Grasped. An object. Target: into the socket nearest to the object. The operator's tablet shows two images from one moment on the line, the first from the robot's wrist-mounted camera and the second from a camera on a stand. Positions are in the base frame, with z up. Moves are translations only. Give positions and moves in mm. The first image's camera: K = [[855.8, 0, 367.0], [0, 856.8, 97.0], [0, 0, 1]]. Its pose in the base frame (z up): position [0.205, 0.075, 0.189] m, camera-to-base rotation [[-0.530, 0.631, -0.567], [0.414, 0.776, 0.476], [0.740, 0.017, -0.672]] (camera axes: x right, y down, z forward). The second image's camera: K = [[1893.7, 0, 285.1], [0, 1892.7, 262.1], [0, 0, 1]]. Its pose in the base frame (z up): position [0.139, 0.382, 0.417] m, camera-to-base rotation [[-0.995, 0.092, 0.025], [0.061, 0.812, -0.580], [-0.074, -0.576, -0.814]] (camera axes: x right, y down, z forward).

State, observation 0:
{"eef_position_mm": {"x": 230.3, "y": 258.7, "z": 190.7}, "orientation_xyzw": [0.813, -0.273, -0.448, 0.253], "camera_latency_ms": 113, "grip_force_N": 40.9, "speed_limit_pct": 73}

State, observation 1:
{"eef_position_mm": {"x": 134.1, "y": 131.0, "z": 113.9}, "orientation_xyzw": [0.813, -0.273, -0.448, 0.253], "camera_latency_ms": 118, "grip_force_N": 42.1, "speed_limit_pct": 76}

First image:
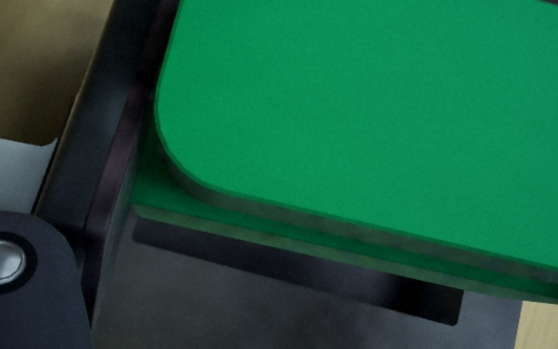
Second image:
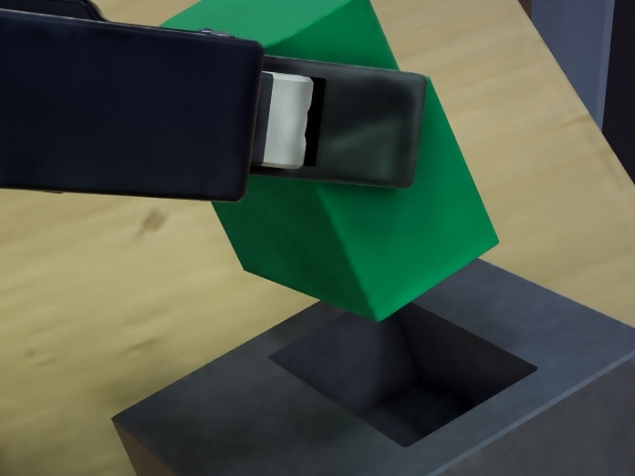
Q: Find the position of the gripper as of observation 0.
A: {"x": 230.3, "y": 258.7, "z": 190.7}
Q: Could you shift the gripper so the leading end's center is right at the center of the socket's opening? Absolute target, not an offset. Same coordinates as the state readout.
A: {"x": 129.5, "y": 146.0, "z": 95.0}
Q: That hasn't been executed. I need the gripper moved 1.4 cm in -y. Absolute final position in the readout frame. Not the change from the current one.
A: {"x": 134.1, "y": 117.0, "z": 113.9}
